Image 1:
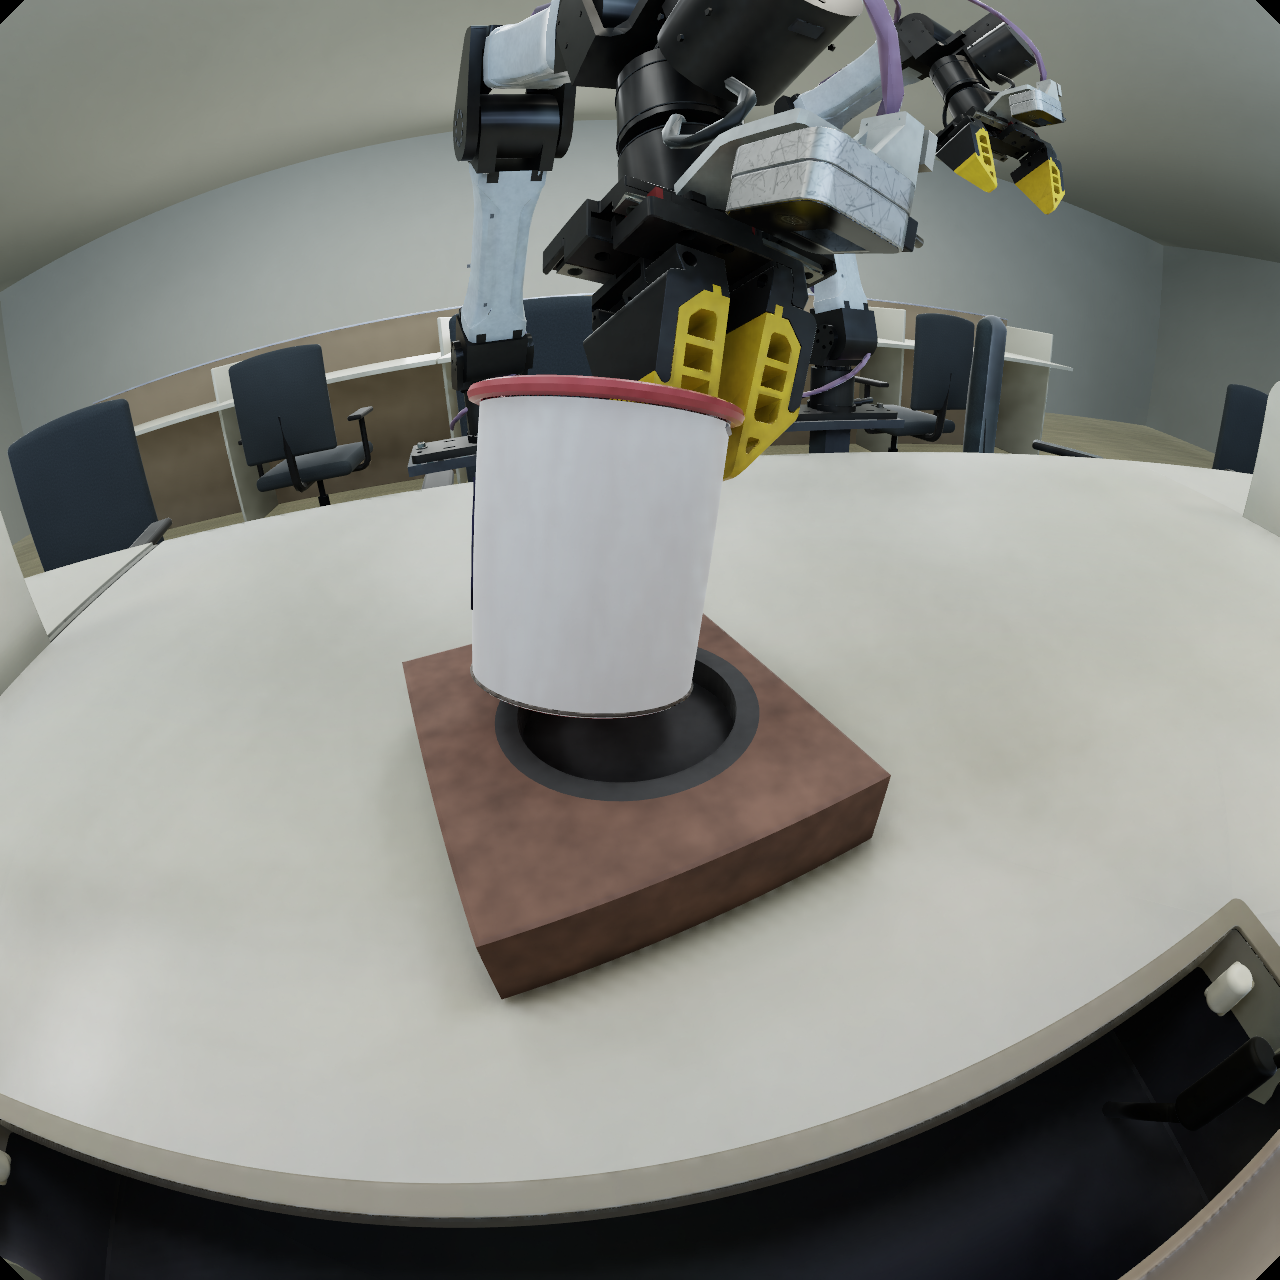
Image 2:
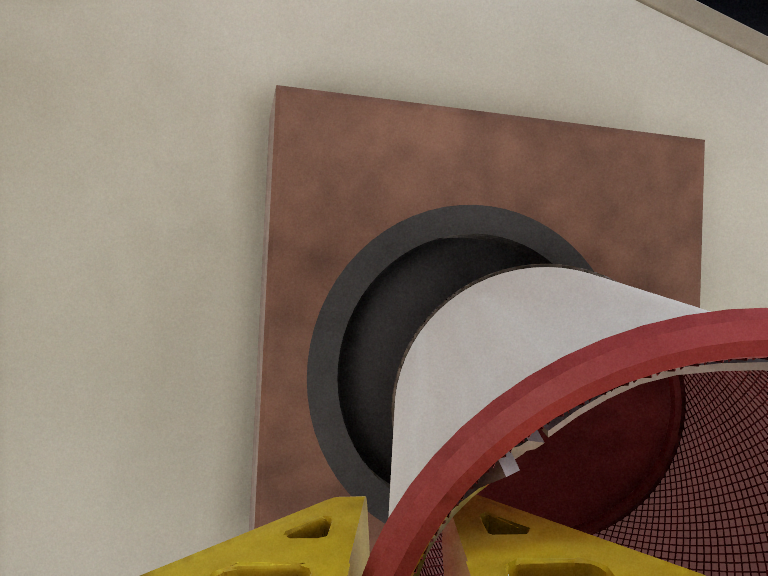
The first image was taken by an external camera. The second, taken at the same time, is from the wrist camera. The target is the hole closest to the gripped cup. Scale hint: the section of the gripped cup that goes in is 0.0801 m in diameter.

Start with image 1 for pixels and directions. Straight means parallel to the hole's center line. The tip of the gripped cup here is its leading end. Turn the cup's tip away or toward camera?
away

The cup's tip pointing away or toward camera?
toward

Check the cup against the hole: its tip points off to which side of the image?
Left

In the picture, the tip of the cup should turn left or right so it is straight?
right

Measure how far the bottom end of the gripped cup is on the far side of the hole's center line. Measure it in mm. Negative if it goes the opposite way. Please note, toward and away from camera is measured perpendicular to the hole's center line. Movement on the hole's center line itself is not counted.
3

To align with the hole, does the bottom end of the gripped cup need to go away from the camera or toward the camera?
Toward

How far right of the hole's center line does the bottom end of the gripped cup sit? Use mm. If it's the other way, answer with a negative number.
-15

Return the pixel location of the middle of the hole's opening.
(626, 705)

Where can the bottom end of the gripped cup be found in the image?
(581, 677)

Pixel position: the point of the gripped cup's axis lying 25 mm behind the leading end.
(587, 609)

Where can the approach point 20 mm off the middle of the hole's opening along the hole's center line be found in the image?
(623, 659)

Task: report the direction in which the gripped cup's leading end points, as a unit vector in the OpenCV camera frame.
[-0.10, 0.96, 0.27]

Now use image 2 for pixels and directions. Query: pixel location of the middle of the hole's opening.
(476, 373)

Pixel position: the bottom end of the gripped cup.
(537, 408)

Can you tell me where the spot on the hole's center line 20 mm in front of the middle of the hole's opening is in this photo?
(506, 382)

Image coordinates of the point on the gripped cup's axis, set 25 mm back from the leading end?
(563, 445)

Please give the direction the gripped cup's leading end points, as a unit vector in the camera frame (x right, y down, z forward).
[0.01, -0.16, 0.99]

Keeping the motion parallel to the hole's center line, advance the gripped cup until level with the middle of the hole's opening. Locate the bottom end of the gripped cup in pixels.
(517, 401)

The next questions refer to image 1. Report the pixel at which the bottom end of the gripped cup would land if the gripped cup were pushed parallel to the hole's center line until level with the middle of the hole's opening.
(584, 704)

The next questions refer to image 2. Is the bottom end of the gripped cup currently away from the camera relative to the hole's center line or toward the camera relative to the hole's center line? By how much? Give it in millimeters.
15 mm away

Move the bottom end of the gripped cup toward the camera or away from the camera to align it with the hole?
Toward
